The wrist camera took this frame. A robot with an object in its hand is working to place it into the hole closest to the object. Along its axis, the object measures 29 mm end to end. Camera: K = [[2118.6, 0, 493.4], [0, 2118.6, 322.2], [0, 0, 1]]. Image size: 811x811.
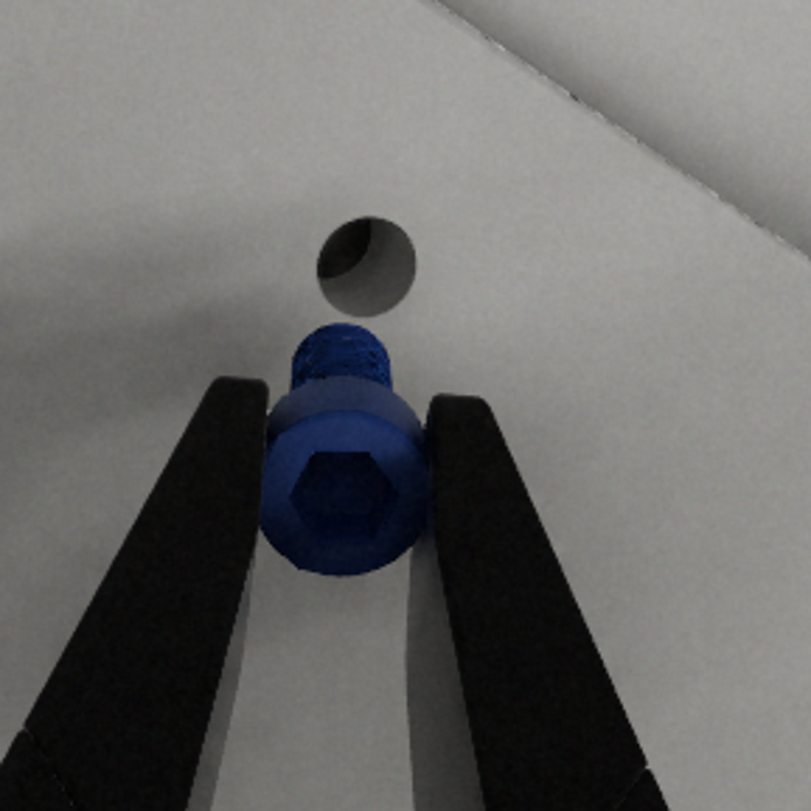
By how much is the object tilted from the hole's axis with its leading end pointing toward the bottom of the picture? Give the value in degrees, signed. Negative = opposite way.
-2
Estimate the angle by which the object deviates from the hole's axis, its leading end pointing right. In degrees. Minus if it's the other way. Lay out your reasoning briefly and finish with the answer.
Leading end at (340, 367)
20 mm back along its center line: (342, 453)
If it were straight, that would be at (411, 440)
The difference has a component of 67.4 px left
At about 12.77 px/mm, that's 67.4 / 12.77 = 5.3 mm
Its tail end leans asin(5.3 / 20) = 15° that way, so its leading end points right
Answer: 15
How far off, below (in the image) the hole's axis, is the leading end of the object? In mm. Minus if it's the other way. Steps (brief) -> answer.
Leading end at (340, 367), hole at (367, 267)
Gap along the axis ≈ 9.9 mm
Pushed straight in, it lands at (310, 336)
Its miss has a component of 64.0 px toward the bottom of the picture
Scale that way ≈ 10.88 px/mm
Offset = 64.0 / 10.88 = 5.9 mm
Answer: 5.9
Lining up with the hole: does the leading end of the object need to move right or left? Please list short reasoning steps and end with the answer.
Leading end at (340, 367), hole at (367, 267)
Gap along the axis ≈ 9.9 mm
Pushed straight in, it lands at (310, 336)
Its miss has a component of 58.1 px left
Scale that way ≈ 10.93 px/mm
Offset = 58.1 / 10.93 = 5.3 mm
Answer: Right
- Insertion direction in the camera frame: [-0.33, -0.26, 0.91]
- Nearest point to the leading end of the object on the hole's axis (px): (400, 294)
